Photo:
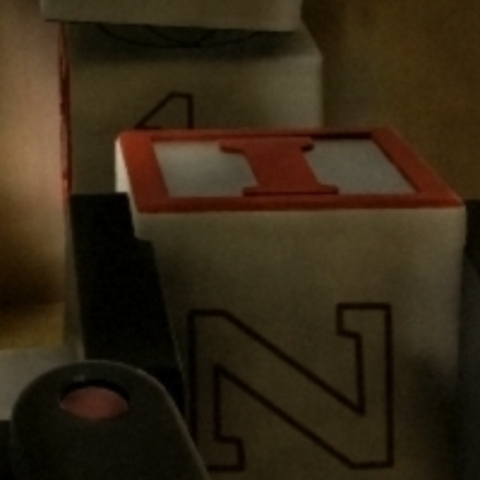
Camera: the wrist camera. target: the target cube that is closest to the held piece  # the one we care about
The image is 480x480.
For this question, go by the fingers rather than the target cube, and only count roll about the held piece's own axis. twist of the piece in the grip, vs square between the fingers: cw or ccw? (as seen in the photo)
ccw

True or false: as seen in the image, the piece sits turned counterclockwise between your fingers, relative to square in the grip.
True

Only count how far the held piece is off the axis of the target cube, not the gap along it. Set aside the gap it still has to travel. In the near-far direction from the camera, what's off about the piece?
It's too far from the camera.

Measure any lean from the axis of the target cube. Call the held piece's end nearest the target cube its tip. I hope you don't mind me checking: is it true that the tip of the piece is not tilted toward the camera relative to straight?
Yes

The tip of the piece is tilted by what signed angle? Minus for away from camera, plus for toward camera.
-6.8°

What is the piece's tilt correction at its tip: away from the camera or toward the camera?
The tip needs 6.8° toward the camera.

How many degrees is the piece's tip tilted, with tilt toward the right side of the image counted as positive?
-2.5°

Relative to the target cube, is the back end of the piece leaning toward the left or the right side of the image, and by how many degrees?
Toward the right side, 2.5 degrees

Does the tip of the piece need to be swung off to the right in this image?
Yes.

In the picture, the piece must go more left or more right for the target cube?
More left

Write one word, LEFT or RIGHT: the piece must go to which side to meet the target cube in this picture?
LEFT
